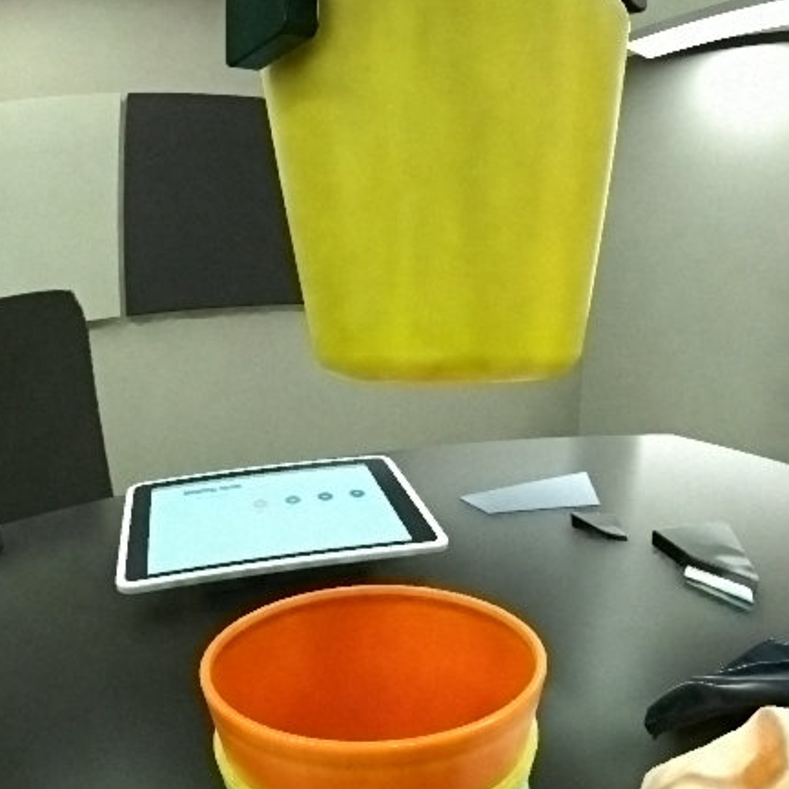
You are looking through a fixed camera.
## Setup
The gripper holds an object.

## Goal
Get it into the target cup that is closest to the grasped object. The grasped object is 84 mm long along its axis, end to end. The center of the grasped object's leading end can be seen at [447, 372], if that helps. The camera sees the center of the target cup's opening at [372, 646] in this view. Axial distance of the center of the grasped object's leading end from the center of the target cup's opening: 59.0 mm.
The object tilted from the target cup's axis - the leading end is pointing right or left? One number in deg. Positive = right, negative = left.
1.6
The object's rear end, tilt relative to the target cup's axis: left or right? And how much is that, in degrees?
Left, 1.6°
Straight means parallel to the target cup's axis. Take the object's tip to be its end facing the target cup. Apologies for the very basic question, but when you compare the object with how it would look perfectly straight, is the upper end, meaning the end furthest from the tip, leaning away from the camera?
No
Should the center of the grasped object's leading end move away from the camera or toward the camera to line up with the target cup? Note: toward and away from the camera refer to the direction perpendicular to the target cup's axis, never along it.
Toward
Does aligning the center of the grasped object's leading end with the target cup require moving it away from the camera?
No
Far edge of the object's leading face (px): [442, 363]
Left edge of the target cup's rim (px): [214, 648]
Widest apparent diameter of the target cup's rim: 326 px
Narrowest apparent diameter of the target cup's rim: 153 px
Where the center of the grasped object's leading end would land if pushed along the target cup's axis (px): [443, 615]
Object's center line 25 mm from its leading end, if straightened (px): [449, 263]
